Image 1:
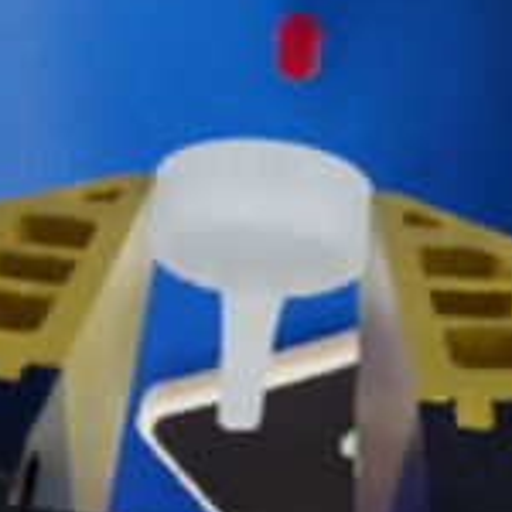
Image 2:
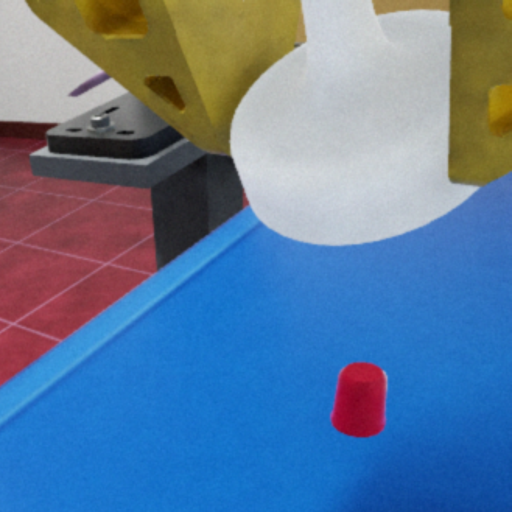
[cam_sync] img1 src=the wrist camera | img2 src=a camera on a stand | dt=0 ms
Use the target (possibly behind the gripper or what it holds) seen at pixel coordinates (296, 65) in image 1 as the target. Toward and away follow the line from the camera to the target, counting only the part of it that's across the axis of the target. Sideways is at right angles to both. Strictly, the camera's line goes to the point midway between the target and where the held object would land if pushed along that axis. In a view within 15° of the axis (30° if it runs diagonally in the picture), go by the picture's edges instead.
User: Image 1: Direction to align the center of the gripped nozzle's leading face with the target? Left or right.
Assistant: right

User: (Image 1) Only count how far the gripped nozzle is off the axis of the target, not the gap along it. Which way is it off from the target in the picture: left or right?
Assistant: Left

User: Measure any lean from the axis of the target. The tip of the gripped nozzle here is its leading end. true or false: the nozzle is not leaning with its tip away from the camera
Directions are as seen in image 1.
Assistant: true

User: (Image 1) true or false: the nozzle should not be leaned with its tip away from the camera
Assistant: false

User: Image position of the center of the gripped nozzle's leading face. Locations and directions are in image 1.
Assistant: [263, 189]

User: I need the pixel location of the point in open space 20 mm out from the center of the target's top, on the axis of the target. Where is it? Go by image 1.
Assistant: [290, 133]

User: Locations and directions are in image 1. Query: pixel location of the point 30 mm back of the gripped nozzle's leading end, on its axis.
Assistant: [242, 384]

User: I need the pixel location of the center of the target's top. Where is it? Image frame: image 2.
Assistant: [363, 371]

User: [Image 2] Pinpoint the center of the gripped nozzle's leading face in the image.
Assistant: [365, 156]

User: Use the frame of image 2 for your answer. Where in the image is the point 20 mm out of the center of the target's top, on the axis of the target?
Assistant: [375, 260]

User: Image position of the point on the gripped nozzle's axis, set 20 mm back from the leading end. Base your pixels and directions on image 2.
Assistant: [340, 31]

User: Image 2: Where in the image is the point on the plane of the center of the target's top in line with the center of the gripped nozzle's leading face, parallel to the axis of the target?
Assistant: [345, 364]

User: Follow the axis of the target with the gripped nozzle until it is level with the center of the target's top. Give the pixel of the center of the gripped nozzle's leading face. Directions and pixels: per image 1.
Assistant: [277, 62]
